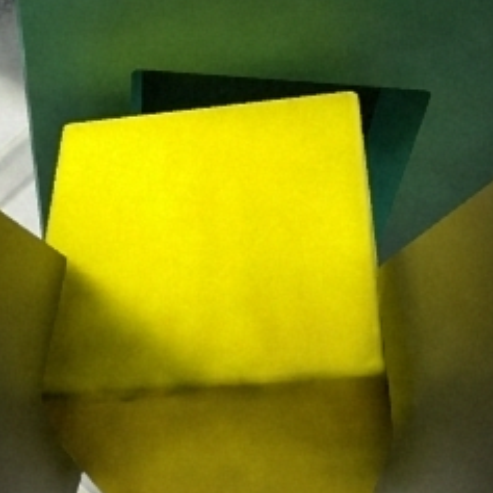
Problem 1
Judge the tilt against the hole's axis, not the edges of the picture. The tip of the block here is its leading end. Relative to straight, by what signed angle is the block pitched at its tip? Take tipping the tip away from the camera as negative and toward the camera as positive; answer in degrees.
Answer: +2°

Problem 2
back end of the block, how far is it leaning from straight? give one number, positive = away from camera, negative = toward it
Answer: +2°

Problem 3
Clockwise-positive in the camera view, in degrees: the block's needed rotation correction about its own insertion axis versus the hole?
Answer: 15°

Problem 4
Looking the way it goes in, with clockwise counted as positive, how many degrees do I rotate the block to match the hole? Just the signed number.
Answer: +15

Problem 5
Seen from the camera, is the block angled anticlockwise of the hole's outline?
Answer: Yes

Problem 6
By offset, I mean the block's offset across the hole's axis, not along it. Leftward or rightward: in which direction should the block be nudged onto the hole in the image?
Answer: Rightward

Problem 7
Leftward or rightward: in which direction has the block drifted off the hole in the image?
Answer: Leftward

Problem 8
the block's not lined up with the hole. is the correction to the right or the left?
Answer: to the right

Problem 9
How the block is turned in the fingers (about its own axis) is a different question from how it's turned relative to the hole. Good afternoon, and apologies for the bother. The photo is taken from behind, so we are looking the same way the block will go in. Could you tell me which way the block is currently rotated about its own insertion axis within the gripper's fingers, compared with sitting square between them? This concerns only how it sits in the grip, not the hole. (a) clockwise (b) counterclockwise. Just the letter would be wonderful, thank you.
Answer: b

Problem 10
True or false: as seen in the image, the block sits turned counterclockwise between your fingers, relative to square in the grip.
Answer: True

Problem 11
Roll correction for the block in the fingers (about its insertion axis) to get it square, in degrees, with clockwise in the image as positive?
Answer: 10°
